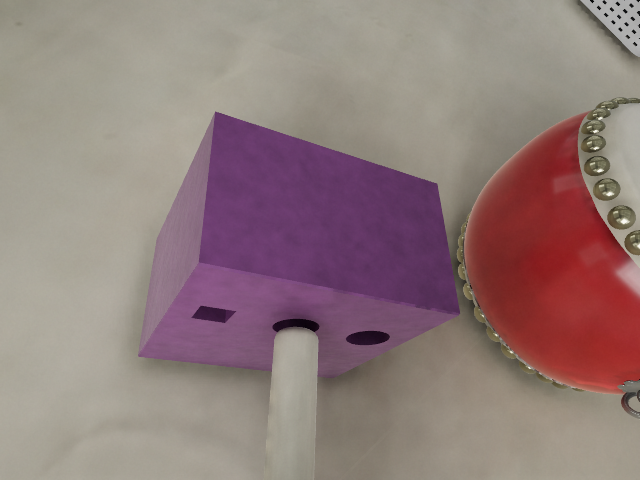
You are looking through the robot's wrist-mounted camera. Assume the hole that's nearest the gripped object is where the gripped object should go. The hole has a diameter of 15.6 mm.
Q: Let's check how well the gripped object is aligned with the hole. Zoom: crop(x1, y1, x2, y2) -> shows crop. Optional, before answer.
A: crop(160, 260, 380, 480)
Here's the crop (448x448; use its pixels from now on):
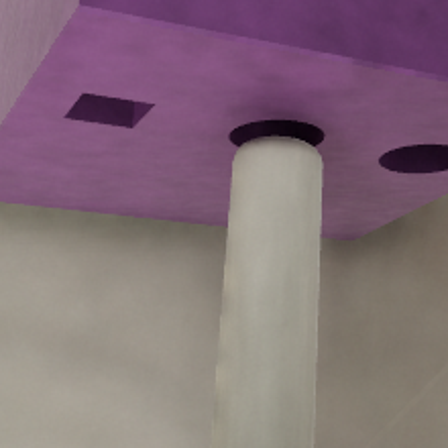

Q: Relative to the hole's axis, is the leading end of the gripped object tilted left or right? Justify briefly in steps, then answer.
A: Leading end at (278, 146)
30 mm back along its center line: (267, 351)
If it were straight, that would be at (279, 352)
The difference has a component of 11.3 px left
At about 7.16 px/mm, that's 11.3 / 7.16 = 1.6 mm
Its rear end leans asin(1.6 / 30) = 3° that way, so its leading end points right
Final answer: right

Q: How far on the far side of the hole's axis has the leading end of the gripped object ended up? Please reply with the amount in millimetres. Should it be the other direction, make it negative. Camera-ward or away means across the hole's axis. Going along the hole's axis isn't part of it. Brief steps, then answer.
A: Leading end at (278, 146), hole at (276, 137)
Gap along the axis ≈ 4.3 mm
Pushed straight in, it lands at (278, 120)
Its miss has a component of 16.8 px to the near side
Scale that way ≈ 2.21 px/mm
Offset = 16.8 / 2.21 = 7.6 mm
Final answer: -7.6

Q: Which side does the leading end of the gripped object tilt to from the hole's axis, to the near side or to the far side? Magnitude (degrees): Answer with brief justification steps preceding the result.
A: Leading end at (278, 146)
30 mm back along its center line: (267, 351)
If it were straight, that would be at (279, 352)
The difference has a component of 0.4 px to the near side
At about 1.17 px/mm, that's 0.4 / 1.17 = 0.3 mm
Its rear end leans asin(0.3 / 30) = 1° that way, so its leading end points to the far side
Final answer: far side, 1 degree
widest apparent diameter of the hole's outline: 96 px
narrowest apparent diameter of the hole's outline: 33 px
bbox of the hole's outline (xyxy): [229, 119, 324, 152]
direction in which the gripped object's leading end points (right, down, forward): [0.03, -0.86, 0.51]
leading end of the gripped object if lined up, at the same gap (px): (276, 162)
